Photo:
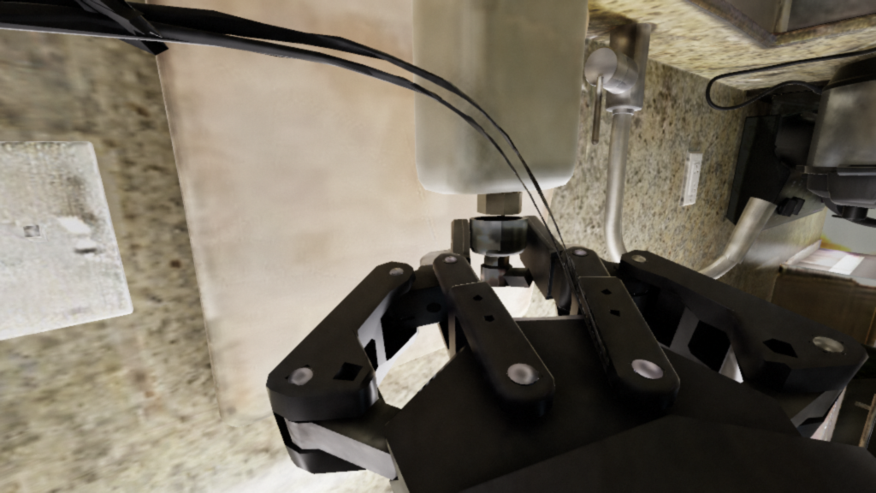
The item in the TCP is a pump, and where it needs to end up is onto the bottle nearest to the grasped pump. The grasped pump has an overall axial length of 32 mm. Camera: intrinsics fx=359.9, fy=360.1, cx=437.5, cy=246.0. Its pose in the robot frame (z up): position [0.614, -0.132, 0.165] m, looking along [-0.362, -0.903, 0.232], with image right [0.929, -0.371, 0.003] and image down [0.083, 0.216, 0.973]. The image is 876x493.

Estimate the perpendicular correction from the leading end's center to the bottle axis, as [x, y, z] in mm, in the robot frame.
[-0.2, -2.9, 0.0]

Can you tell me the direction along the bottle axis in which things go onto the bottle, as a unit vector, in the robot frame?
[0.00, 0.00, -1.00]

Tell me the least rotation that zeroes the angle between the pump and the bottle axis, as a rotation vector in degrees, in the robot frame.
[2, 0, 0]

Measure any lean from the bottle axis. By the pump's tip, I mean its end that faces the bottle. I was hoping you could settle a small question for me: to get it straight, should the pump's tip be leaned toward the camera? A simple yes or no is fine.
Yes

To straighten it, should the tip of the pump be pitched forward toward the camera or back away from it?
The tip should be pitched forward toward the camera.

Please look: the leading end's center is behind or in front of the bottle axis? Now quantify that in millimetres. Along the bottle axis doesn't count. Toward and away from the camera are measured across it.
Unclear from this view: probably between 13.0 mm in front and 1.0 mm behind. I'd look again from closer, or from another side.

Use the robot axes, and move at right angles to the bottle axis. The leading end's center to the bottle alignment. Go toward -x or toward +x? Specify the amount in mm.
-x, 0.2 mm
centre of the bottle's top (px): (499, 212)
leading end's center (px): (498, 216)
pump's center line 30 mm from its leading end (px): (495, 282)
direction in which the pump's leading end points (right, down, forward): [0.00, -0.98, -0.20]
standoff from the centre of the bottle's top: 1.8 mm
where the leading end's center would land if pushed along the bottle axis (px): (498, 212)
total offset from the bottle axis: 2.9 mm
